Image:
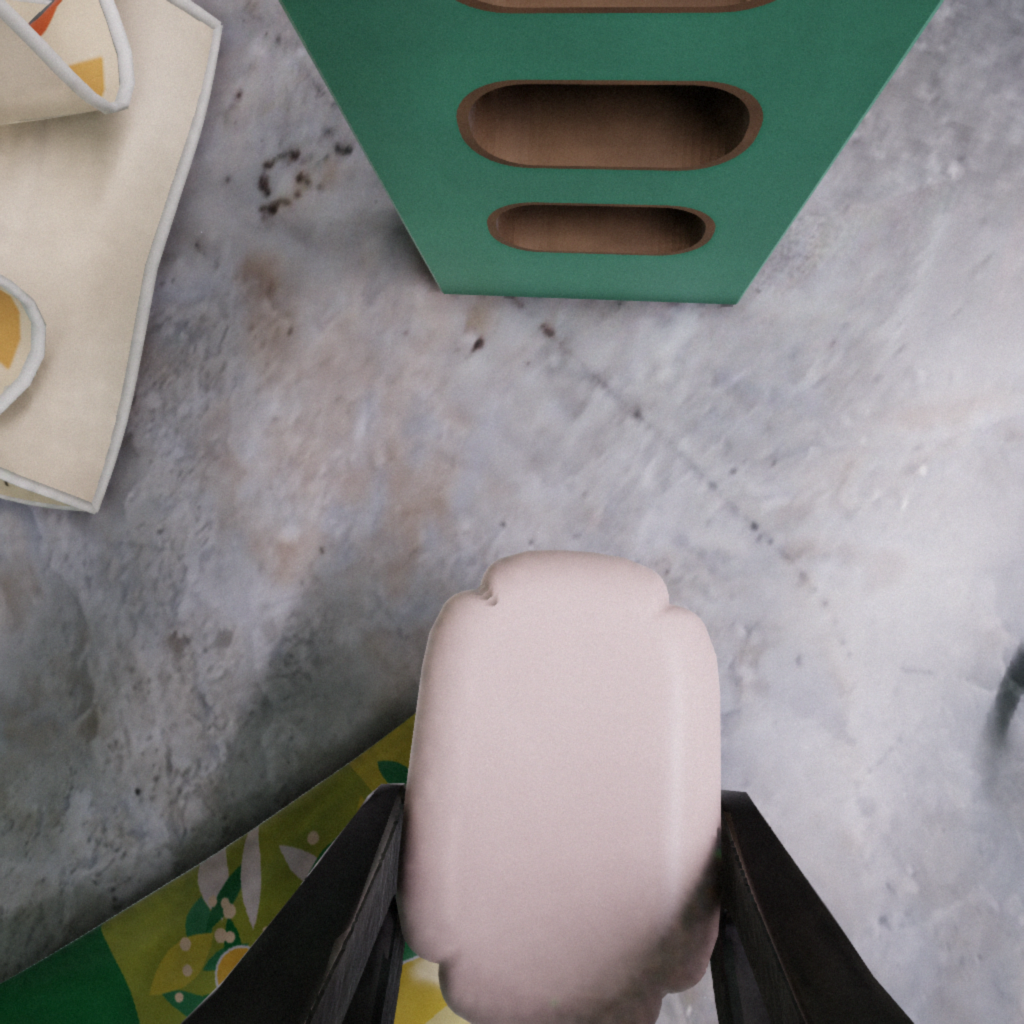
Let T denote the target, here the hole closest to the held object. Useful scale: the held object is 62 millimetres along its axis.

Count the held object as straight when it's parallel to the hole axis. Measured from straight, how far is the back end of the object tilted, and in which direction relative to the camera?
18°, toward the camera

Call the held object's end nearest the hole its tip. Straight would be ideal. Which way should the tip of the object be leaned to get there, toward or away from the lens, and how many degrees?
Toward the lens, 18°

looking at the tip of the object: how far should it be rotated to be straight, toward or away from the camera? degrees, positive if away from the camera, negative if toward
-18°
